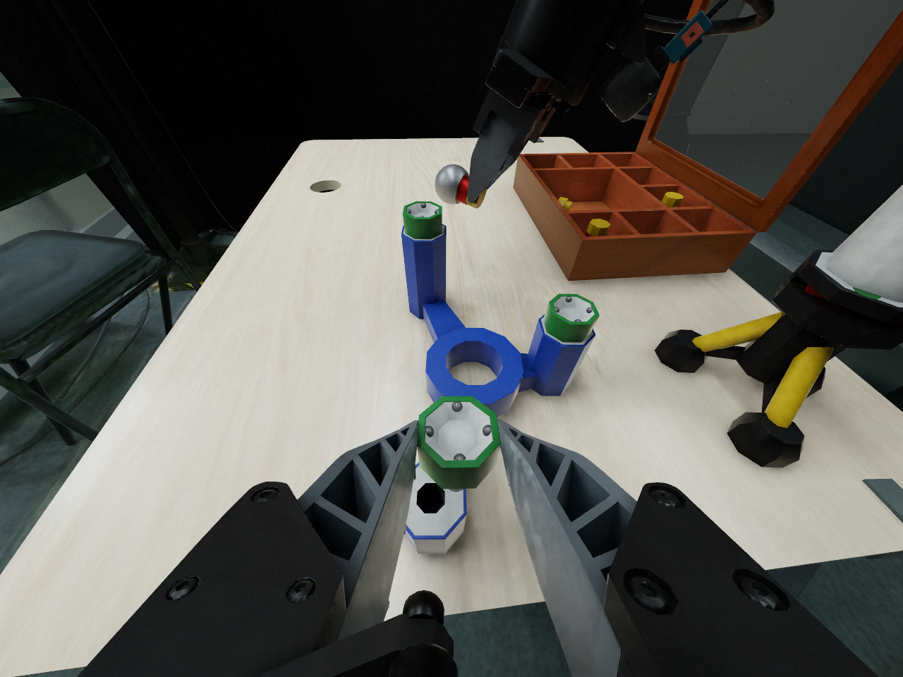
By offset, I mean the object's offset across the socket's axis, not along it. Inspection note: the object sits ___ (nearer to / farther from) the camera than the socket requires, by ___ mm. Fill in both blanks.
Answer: Farther from, 1.2 mm
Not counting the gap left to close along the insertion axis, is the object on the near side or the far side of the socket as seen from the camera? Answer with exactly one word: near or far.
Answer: far
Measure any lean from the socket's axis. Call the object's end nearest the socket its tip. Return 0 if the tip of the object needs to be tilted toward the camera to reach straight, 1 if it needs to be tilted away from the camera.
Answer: 1
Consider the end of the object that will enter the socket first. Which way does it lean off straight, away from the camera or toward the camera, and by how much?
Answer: Toward the camera, 5°
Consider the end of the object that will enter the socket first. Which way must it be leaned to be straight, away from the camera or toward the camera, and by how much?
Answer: Away from the camera, 5°
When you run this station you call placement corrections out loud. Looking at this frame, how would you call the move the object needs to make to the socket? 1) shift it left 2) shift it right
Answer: 1
